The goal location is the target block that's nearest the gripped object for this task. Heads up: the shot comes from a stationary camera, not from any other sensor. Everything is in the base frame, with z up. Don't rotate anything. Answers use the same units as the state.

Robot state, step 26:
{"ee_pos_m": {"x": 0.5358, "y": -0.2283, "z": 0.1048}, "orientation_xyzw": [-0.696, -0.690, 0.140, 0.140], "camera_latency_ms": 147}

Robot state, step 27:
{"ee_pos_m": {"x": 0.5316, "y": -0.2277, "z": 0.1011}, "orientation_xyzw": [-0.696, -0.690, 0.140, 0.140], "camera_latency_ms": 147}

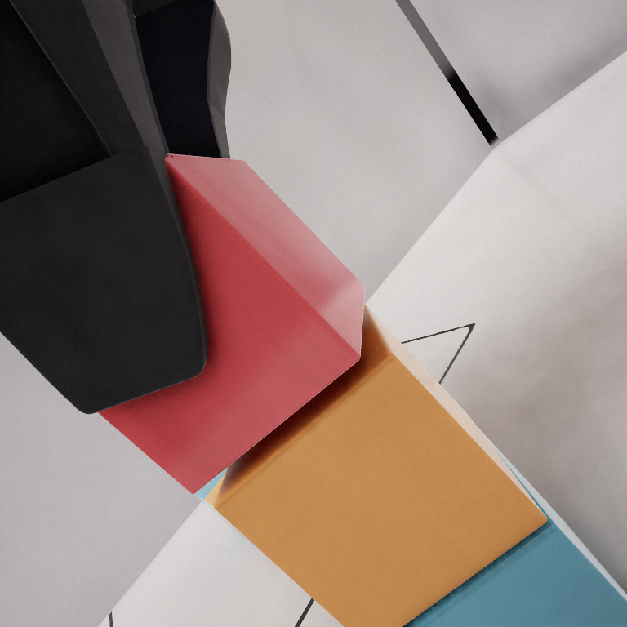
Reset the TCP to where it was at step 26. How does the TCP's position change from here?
{"x": 0.0042, "y": -0.0006, "z": 0.0037}
